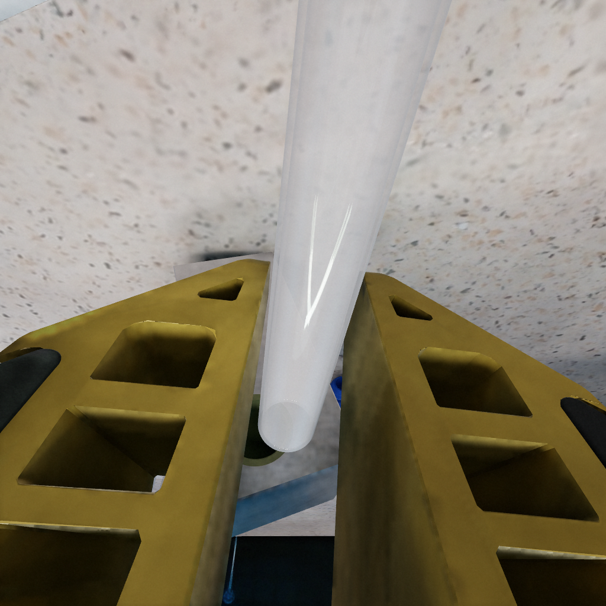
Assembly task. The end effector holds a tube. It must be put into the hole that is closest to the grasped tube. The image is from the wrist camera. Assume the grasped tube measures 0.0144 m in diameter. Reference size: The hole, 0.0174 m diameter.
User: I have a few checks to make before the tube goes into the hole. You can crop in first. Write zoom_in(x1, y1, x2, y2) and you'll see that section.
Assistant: zoom_in(180, 240, 490, 550)
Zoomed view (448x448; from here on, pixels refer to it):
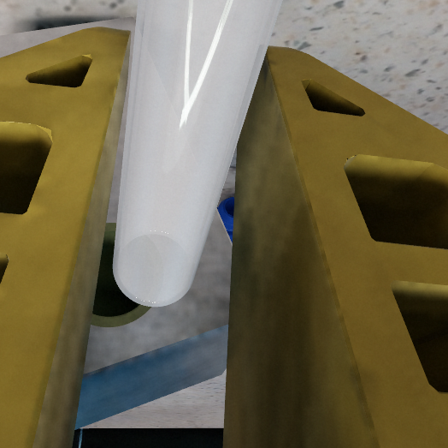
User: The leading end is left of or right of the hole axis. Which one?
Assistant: Right
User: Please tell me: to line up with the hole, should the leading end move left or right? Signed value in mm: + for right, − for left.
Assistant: -8
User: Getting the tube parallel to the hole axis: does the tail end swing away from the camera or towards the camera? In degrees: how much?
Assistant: Towards, 5 deg
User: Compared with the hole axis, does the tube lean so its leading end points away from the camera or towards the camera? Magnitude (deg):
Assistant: Towards, 5 deg
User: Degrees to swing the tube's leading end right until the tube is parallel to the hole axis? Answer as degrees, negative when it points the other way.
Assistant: +1
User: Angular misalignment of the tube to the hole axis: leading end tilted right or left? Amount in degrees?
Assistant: Left, 1 deg
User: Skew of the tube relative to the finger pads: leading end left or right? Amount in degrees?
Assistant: 0 deg
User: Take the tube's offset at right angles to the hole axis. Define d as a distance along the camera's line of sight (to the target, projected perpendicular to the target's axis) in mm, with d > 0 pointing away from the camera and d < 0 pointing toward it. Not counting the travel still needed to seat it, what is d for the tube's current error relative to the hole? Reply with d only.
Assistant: -4
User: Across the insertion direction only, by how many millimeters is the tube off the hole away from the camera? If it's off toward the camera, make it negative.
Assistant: -4 mm
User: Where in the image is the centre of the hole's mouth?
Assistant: [110, 271]
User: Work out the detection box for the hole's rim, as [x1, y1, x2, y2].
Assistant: [66, 231, 154, 316]
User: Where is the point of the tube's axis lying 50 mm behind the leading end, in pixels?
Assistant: [199, 44]
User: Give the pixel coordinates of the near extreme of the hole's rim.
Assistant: [103, 316]
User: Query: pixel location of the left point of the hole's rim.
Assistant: [67, 266]
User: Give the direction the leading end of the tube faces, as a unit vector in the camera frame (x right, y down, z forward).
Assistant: [-0.13, 0.72, 0.68]
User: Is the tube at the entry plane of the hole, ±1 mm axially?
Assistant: No
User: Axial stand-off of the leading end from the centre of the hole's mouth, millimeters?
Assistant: 14 mm
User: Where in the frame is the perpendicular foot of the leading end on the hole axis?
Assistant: [112, 239]
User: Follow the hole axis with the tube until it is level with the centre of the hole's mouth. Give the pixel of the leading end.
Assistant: [147, 296]
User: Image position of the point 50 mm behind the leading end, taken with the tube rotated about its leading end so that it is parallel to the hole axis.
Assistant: [193, 72]
